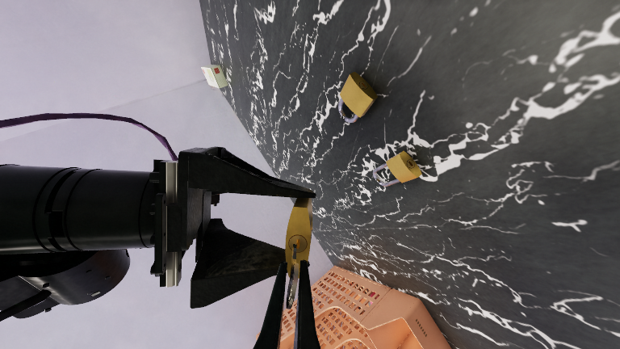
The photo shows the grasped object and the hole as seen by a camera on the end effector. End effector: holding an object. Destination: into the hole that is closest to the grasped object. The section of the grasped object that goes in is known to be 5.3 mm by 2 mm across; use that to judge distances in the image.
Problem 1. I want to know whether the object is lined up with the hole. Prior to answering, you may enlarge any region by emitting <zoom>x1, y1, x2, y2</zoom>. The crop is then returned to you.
<zoom>240, 200, 340, 300</zoom>
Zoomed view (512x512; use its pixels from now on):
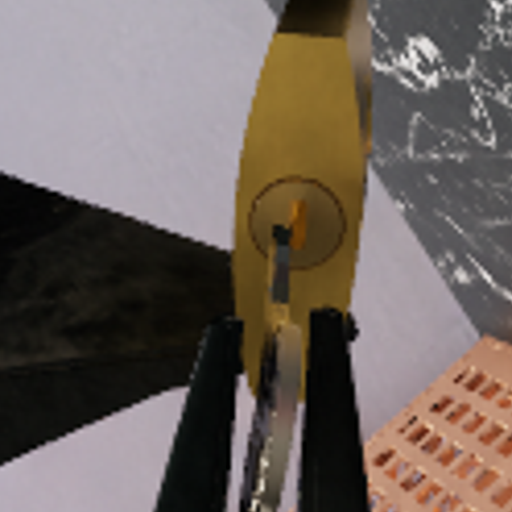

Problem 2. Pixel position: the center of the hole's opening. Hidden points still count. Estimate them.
(296, 224)

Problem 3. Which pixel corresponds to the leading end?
(280, 231)

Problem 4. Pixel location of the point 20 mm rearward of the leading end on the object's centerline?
(274, 343)

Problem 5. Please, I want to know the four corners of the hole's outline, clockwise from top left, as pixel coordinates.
(288, 199), (307, 200), (305, 249), (285, 248)

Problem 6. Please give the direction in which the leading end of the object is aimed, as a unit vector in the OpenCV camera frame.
[-0.04, -0.24, 0.97]

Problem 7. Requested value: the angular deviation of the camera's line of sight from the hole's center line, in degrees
26

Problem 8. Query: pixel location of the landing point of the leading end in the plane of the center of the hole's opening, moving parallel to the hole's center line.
(283, 220)

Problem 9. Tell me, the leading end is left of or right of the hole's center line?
Left

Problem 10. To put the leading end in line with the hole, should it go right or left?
Right

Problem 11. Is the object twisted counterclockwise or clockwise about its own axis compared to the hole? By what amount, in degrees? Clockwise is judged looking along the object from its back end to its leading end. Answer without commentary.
7° clockwise

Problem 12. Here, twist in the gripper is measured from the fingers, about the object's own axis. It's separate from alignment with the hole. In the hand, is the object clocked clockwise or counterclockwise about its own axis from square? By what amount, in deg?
6° clockwise

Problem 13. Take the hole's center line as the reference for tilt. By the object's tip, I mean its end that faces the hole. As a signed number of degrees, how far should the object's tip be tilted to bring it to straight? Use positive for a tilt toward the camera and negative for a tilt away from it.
-5°

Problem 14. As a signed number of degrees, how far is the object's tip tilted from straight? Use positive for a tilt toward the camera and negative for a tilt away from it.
+5°

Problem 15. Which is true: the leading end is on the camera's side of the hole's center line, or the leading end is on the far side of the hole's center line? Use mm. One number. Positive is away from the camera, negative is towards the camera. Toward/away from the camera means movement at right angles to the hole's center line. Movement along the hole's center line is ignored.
-0.1

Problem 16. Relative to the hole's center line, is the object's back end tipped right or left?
Right

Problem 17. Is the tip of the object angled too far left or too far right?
Too far left
